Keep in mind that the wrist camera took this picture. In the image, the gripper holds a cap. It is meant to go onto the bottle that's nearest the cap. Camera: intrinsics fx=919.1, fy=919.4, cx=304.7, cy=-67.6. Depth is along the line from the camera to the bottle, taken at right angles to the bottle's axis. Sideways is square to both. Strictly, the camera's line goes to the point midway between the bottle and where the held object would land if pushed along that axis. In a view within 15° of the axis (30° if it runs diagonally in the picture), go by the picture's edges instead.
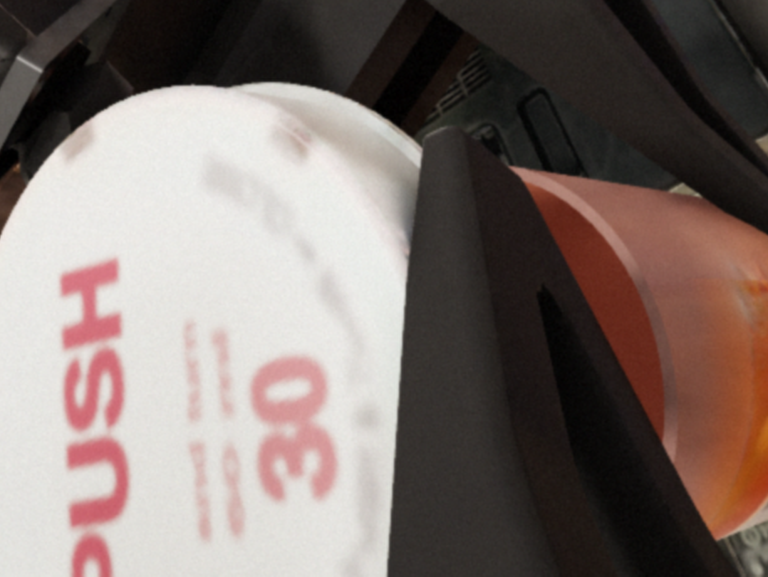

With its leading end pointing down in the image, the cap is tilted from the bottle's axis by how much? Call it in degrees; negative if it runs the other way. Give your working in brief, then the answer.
Leading end at (257, 376)
10 mm back along its center line: (192, 392)
If it were straight, that would be at (176, 381)
The difference has a component of 11.9 px down in the image
At about 11.82 px/mm, that's 11.9 / 11.82 = 1.0 mm
Its rear end leans asin(1.0 / 10) = 6° that way, so its leading end points up in the image
Answer: -6
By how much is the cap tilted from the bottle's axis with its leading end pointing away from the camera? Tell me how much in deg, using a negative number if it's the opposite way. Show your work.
If it were straight, the cap would be seen about 50° from end-on
It's seen about 38° from end-on
Its rear end leans 50 - 38 = 12° closer to the camera, so its leading end points farther from the camera
Answer: 12
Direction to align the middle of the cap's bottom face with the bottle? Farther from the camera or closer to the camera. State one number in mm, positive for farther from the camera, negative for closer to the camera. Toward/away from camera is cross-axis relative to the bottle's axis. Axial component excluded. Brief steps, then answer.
Leading end at (257, 376), bottle at (490, 364)
Gap along the axis ≈ 38.3 mm
Pushed straight on, it lands at (488, 359)
Its miss has a component of 1.5 px farther from the camera
Scale that way ≈ 6.28 px/mm
Offset = 1.5 / 6.28 = 0.2 mm
Answer: -0.2
